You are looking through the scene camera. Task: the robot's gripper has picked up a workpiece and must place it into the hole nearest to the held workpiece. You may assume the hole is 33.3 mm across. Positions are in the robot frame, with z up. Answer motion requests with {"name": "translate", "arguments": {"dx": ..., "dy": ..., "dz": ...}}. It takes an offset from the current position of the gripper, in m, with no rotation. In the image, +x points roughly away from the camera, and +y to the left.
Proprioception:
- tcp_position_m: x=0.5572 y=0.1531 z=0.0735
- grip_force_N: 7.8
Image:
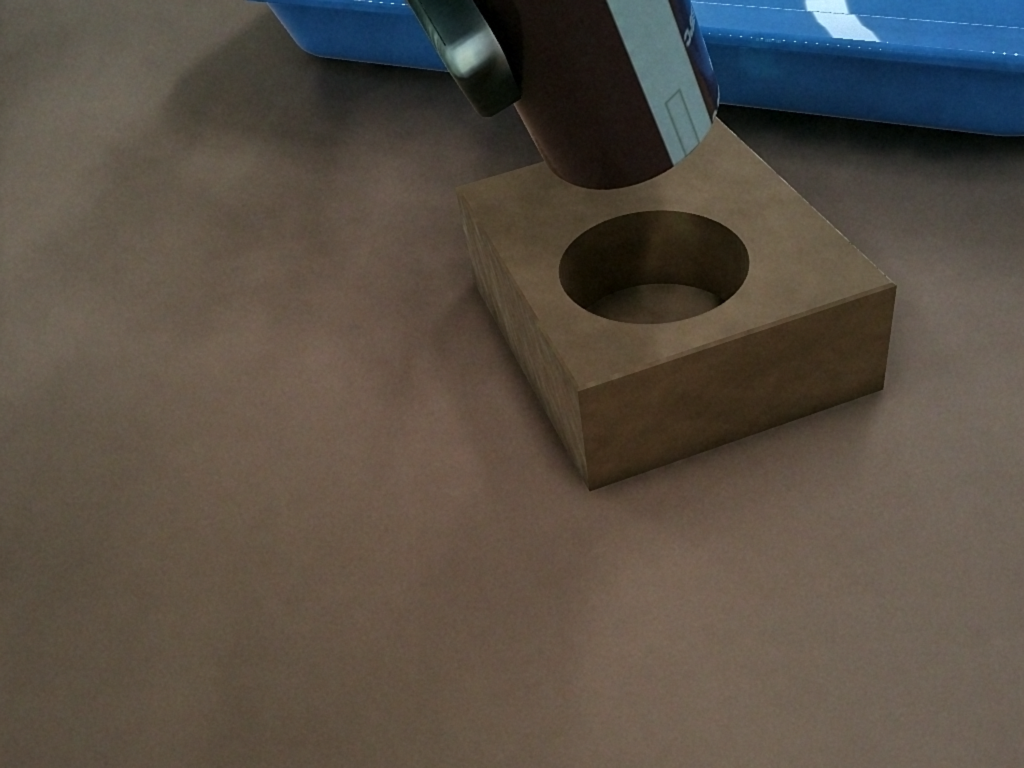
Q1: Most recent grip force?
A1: 7.8 N

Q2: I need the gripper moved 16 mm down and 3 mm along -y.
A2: {"name": "translate", "arguments": {"dx": 0.0000, "dy": -0.0030, "dz": -0.0160}}
